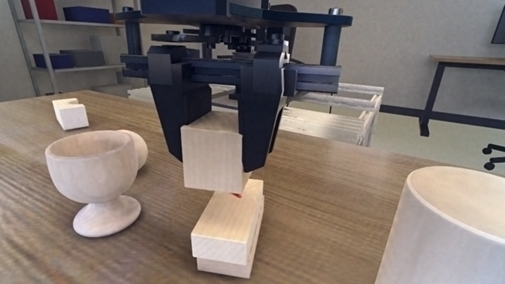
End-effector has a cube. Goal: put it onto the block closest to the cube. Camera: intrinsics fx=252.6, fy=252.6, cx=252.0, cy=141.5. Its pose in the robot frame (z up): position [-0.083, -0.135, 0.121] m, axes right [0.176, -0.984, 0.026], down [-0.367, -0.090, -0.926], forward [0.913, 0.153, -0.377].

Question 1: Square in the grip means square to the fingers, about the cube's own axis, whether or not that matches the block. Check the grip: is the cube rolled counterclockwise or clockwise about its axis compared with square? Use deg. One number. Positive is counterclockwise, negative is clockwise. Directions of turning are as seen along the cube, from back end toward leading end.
3
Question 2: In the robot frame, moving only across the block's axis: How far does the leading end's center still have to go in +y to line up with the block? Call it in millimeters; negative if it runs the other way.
-3.2
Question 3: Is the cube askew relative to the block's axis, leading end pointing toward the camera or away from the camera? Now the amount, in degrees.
0°
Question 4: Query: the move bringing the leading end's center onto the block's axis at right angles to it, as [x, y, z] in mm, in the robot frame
[10.2, -3.2, 0.0]
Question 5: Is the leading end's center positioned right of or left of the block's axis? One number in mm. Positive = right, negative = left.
-5.8
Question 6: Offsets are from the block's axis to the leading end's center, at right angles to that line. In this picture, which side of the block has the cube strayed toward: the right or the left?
It has strayed toward the left.
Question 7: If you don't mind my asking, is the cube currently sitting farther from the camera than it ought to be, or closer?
closer
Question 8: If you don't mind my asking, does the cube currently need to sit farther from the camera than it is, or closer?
farther
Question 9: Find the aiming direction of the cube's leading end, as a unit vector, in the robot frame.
[0.00, 0.00, -1.00]
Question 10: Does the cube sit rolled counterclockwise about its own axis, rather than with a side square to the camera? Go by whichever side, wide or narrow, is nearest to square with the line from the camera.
No
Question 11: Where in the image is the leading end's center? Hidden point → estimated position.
(222, 176)
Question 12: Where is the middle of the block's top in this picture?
(233, 202)
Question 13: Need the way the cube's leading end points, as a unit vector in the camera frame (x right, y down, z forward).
[-0.02, 0.93, 0.38]
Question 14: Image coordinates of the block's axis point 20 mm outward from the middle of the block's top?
(232, 173)
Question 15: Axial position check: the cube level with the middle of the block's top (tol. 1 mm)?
No
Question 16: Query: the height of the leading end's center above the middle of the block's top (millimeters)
23.2 mm
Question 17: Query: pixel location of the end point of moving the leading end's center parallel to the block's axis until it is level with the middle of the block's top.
(223, 212)
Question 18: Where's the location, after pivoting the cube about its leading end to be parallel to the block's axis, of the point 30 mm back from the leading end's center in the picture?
(221, 122)
